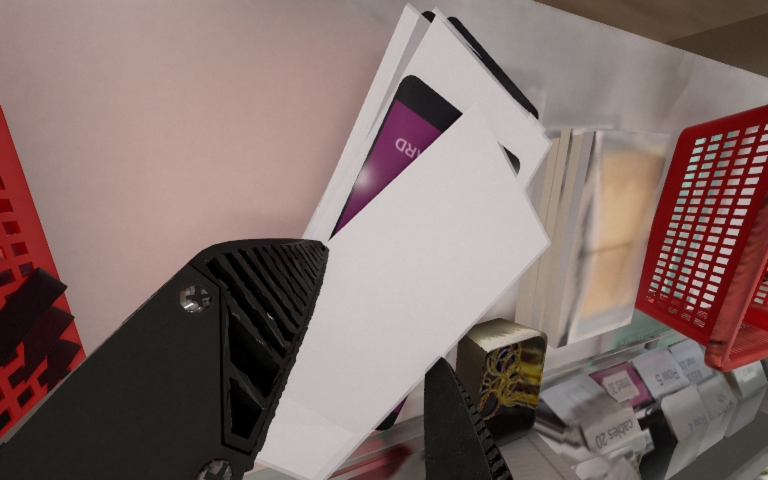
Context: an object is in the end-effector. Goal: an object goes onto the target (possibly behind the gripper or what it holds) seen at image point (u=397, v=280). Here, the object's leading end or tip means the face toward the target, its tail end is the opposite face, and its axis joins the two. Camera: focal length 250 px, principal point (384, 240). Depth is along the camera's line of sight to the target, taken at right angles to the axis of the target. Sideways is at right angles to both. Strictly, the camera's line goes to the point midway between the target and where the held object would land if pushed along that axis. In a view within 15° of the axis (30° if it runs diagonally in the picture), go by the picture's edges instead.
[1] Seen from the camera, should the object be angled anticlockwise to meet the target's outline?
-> Yes
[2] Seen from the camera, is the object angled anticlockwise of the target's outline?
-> No
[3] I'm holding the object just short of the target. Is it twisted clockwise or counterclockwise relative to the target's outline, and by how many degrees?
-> Clockwise, 22 degrees.
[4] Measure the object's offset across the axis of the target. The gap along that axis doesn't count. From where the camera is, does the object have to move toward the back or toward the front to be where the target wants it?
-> front
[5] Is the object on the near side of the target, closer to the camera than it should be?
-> No
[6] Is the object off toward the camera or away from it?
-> away
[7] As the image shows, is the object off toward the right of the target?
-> No
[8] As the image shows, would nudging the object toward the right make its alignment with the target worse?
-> No
